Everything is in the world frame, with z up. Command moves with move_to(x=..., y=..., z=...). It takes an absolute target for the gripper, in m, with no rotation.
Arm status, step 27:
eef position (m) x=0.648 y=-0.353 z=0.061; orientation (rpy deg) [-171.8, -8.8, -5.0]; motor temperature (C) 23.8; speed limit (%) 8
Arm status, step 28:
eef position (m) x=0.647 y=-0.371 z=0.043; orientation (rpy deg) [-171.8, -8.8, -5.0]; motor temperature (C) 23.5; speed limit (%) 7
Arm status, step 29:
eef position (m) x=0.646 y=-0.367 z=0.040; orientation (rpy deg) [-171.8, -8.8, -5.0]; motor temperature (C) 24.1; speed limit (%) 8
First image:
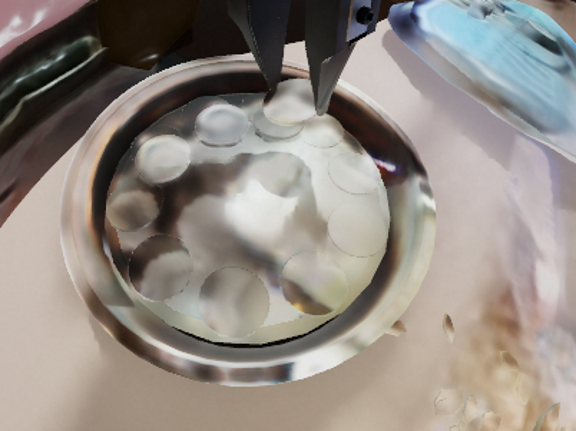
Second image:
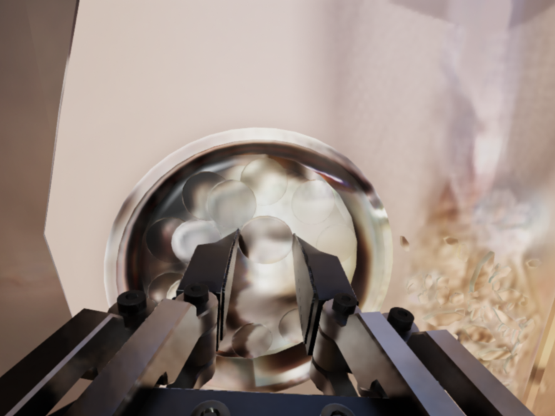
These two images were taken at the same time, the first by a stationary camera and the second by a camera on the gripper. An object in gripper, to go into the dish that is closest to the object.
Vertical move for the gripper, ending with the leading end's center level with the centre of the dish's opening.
move_to(x=0.646, y=-0.367, z=0.026)
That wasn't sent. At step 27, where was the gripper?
x=0.648 y=-0.353 z=0.061
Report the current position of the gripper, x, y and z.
x=0.646 y=-0.367 z=0.040
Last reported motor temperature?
24.1 C
